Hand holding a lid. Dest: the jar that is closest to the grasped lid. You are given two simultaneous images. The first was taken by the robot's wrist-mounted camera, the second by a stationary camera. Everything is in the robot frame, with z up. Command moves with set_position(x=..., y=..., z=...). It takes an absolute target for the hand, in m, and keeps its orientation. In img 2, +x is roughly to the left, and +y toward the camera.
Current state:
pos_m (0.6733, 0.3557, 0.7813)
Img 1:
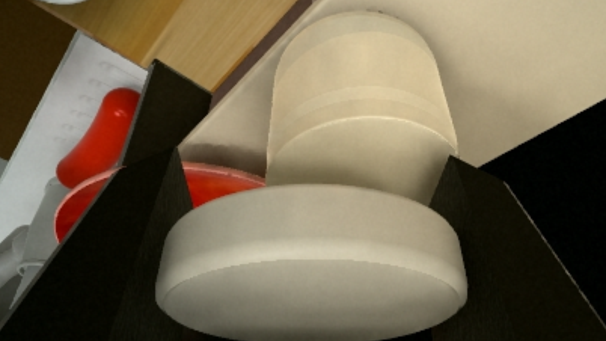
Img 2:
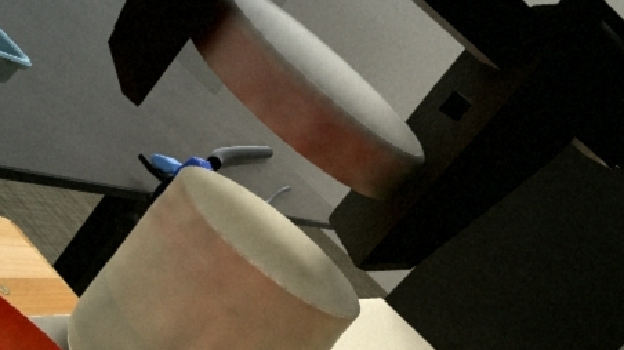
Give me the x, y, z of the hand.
(0.6733, 0.3557, 0.7813)
